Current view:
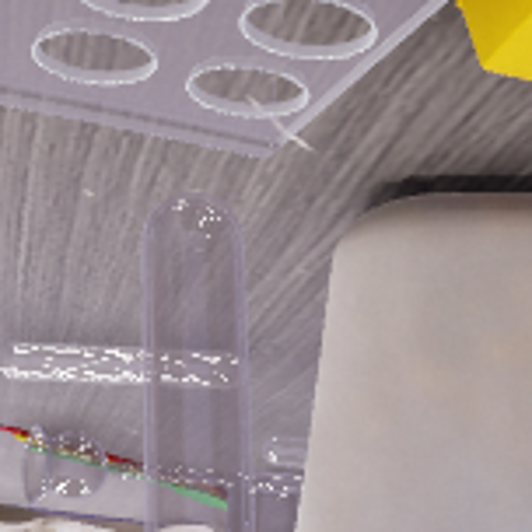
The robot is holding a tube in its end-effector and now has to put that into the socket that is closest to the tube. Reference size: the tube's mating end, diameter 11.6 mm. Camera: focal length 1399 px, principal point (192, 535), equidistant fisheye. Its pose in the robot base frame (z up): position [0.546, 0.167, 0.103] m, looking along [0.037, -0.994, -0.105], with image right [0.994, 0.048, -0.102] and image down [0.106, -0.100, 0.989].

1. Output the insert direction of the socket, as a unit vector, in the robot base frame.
[0.00, 0.00, -1.00]
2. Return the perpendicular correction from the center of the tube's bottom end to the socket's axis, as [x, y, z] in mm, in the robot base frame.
[5.2, -0.4, 0.0]
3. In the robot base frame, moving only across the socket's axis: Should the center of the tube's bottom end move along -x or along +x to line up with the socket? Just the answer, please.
+x
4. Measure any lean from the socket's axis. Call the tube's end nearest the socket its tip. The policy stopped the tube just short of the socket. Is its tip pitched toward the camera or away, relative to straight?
Its tip is pitched away from the camera.
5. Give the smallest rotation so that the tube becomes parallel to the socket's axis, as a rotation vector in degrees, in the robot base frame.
[3, -7, 0]
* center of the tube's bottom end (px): (191, 195)
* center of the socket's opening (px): (247, 93)
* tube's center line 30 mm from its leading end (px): (198, 451)
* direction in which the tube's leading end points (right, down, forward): [-0.02, -0.99, 0.15]
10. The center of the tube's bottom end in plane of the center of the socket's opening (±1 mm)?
no
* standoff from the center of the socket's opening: 13.8 mm
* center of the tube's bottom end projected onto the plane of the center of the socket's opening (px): (203, 87)
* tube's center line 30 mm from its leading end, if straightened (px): (164, 452)
